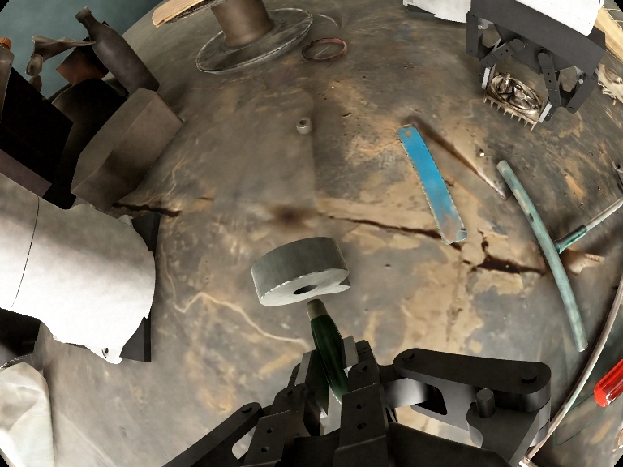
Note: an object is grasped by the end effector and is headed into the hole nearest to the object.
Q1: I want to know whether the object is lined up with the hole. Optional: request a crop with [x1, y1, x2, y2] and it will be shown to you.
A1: [240, 260, 360, 380]
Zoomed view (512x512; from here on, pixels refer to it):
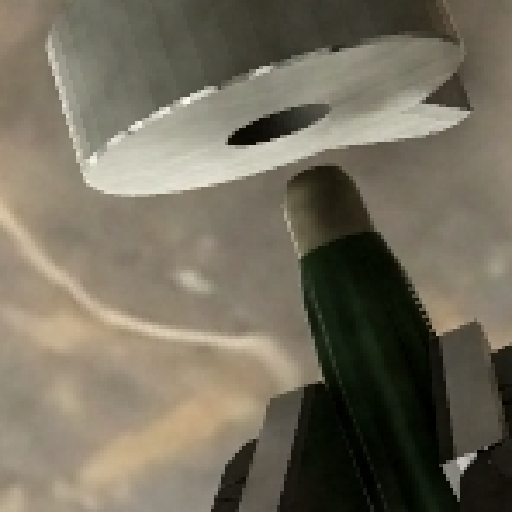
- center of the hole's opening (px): (278,125)
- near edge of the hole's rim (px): (274,113)
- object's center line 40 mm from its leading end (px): (409,433)
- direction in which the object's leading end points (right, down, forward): [-0.32, -0.77, 0.55]
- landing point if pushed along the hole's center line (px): (293,123)
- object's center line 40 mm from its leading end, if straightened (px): (408,434)
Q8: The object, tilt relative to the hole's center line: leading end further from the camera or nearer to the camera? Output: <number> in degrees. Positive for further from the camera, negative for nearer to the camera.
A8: 9
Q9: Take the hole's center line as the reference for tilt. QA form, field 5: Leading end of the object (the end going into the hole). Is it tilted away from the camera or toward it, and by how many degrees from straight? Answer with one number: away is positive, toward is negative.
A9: 9°
